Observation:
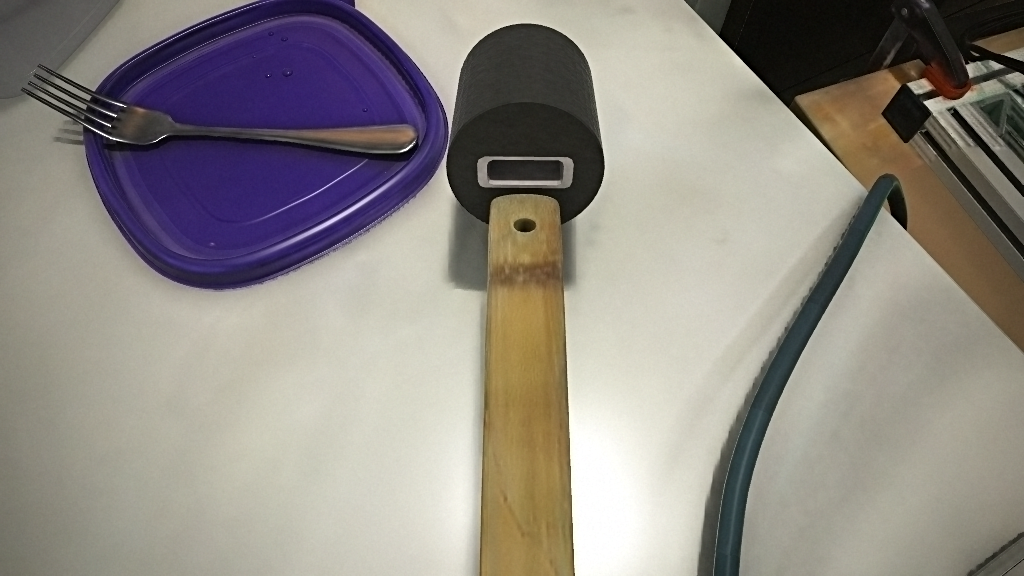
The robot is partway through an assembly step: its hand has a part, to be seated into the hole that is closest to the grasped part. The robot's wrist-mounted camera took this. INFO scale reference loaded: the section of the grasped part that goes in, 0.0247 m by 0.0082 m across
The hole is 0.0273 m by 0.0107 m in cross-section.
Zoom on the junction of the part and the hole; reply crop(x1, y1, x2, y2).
crop(400, 80, 700, 380)
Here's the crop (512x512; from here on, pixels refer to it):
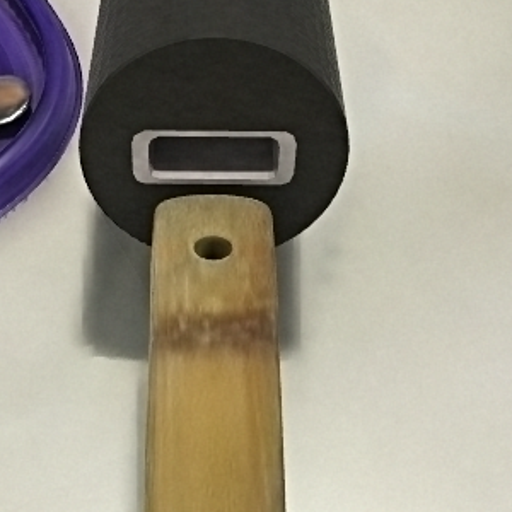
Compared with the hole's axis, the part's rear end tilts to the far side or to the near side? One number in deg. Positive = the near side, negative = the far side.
1
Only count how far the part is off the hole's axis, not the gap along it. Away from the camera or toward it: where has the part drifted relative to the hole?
Away from it
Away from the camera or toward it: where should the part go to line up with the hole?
Toward it
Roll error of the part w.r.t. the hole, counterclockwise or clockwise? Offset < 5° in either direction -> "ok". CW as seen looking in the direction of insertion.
ok
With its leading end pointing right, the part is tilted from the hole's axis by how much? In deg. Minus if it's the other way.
0
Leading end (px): (212, 206)
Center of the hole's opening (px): (213, 158)
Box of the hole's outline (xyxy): [147, 135, 280, 179]
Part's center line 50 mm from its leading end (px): (213, 372)
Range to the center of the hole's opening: 23.0 cm
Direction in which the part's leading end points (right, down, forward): [0.01, -0.70, 0.71]
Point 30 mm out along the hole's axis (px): (213, 250)
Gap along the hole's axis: 0.33 cm
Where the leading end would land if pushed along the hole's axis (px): (212, 196)
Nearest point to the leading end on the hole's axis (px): (213, 167)
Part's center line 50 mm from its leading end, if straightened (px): (211, 375)
